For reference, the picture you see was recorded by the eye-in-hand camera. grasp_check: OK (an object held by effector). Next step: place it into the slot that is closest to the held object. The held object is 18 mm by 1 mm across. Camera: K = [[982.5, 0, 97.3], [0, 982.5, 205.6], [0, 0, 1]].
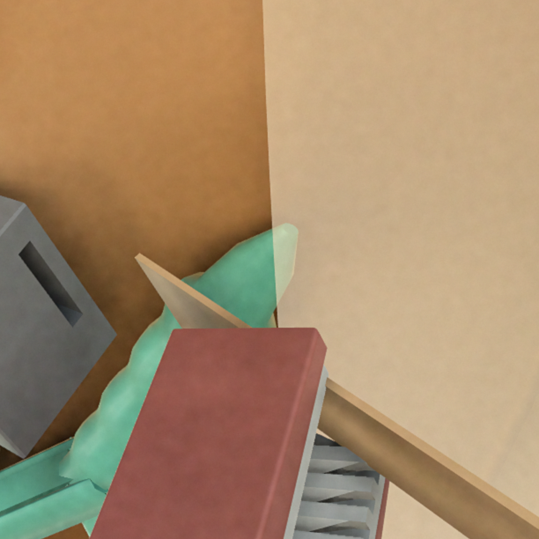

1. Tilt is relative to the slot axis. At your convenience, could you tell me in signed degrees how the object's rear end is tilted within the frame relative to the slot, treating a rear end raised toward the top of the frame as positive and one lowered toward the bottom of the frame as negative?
-11°
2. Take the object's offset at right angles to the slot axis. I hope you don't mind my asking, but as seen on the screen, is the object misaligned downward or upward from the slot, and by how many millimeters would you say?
Upward, 5.0 mm
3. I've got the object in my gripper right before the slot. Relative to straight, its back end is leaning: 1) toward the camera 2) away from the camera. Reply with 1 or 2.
1
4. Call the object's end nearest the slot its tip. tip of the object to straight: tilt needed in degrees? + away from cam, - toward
-9°
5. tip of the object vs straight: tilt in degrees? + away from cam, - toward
+9°
